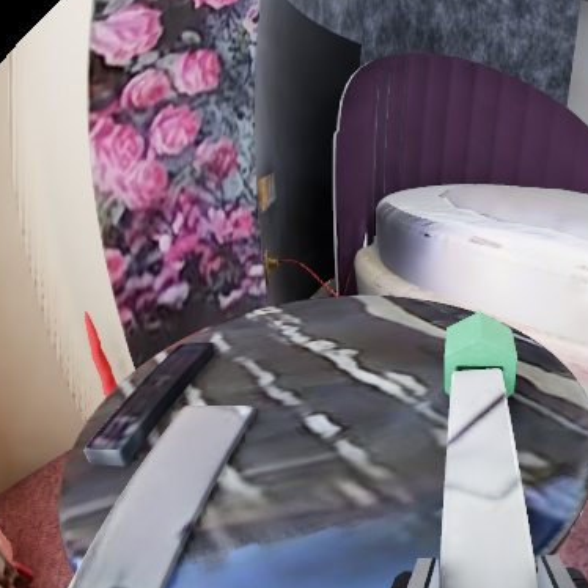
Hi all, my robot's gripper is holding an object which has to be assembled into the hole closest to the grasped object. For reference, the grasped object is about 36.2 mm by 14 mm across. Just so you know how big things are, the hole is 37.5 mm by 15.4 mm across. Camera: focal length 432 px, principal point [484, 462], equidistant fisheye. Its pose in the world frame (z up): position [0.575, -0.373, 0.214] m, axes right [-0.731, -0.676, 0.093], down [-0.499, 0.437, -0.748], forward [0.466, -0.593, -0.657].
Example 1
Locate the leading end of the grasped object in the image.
[477, 377]

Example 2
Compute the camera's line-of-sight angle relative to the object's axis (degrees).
24°

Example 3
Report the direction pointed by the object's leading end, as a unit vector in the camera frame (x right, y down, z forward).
[-0.04, -0.58, 0.82]

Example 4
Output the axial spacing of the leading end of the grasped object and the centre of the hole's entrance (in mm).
3.6 mm

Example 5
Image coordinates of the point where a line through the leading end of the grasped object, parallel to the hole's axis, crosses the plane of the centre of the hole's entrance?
[477, 374]

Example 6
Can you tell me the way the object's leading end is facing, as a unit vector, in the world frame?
[0.69, -0.71, -0.11]

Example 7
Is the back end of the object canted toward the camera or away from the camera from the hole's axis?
toward

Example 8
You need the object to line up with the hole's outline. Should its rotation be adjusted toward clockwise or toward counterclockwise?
It should be adjusted toward clockwise.

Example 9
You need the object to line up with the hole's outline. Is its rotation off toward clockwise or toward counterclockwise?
It's off toward counterclockwise.

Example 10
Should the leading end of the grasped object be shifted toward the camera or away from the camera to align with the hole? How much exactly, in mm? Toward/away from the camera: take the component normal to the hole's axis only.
away, 0.1 mm

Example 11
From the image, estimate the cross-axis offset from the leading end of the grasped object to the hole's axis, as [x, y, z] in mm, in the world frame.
[-1.7, -1.7, 0.2]
